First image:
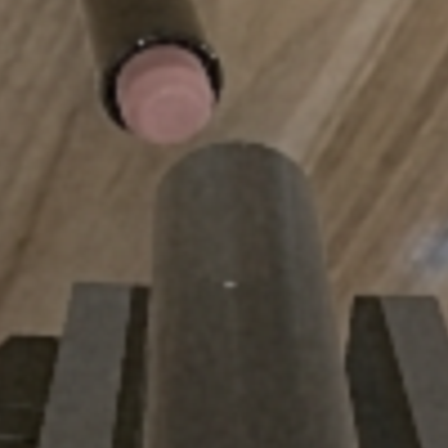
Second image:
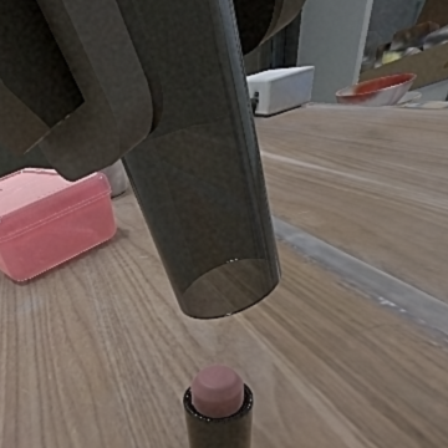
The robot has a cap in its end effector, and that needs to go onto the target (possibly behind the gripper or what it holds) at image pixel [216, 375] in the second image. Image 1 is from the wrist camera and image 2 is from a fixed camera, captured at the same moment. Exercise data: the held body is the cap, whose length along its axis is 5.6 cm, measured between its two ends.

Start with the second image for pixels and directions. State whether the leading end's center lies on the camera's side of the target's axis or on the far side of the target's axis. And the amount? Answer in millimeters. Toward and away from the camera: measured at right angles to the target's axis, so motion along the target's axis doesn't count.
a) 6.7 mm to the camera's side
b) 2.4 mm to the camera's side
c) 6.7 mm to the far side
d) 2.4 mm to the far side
d
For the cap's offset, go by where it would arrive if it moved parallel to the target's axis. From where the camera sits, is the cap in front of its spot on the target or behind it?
behind
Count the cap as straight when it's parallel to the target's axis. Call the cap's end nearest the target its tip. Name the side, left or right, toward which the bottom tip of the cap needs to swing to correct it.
left
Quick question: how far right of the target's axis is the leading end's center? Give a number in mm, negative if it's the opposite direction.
2.6
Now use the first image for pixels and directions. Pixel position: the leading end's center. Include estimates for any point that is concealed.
(234, 214)
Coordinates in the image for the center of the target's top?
(171, 117)
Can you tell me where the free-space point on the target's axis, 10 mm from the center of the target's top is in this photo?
(187, 165)
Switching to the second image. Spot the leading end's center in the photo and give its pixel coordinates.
(227, 287)
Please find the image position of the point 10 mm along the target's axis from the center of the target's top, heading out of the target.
(214, 338)
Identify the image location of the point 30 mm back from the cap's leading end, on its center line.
(172, 102)
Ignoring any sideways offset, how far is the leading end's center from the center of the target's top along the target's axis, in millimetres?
19.8 mm
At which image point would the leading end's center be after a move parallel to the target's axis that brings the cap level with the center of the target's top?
(228, 367)
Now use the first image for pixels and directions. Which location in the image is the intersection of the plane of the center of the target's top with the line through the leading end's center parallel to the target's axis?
(200, 116)
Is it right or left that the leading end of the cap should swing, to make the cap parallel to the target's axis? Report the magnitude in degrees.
Left, 8 deg
